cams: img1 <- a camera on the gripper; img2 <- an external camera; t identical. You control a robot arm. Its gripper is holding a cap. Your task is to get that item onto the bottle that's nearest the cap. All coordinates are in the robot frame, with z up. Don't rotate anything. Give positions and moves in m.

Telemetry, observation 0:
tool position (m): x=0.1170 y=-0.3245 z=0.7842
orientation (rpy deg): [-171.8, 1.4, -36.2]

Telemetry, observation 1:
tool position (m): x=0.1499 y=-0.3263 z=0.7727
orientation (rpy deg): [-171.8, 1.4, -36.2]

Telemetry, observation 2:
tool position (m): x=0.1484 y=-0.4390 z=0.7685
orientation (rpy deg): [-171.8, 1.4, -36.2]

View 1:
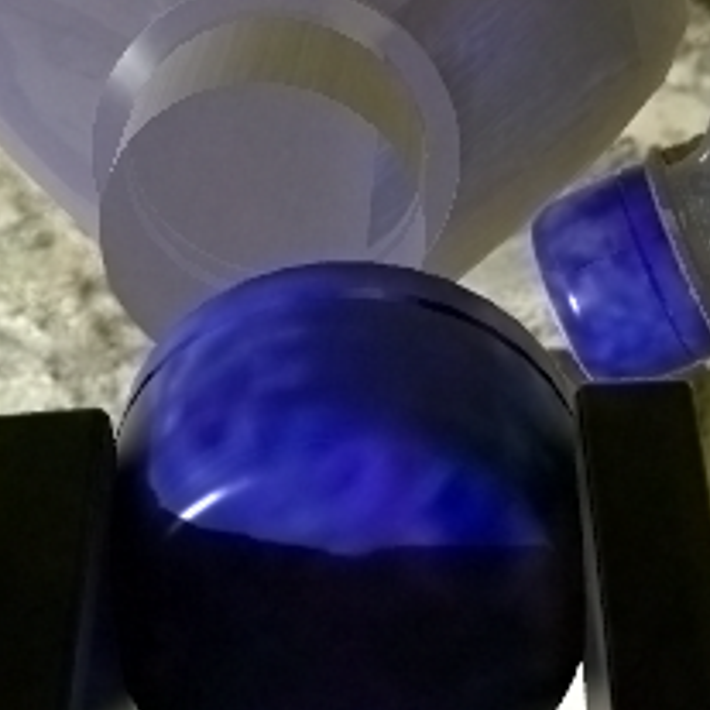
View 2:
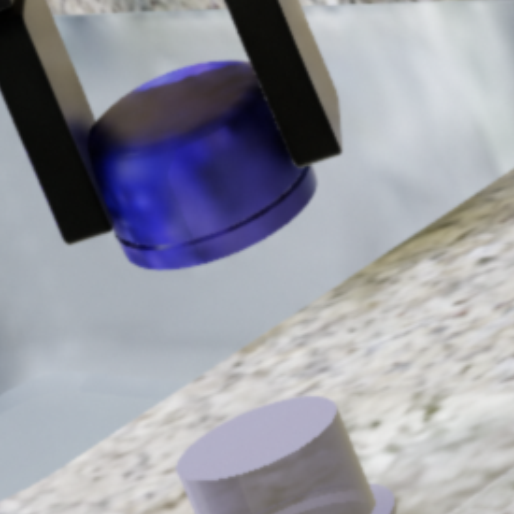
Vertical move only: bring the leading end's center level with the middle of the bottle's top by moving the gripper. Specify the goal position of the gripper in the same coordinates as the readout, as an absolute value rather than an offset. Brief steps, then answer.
Now at x=0.1484 y=-0.4390 z=0.7685
Move by x=0.0000 y=0.0000 z=-0.0353
x: 0.1484 + 0.0000 = 0.1484
y: -0.4390 + 0.0000 = -0.4390
z: 0.7685 - 0.0353 = 0.7332
So: x=0.1484 y=-0.4390 z=0.7332
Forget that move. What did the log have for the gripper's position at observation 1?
x=0.1499 y=-0.3263 z=0.7727
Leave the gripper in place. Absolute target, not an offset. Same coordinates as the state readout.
x=0.1484 y=-0.4390 z=0.7685
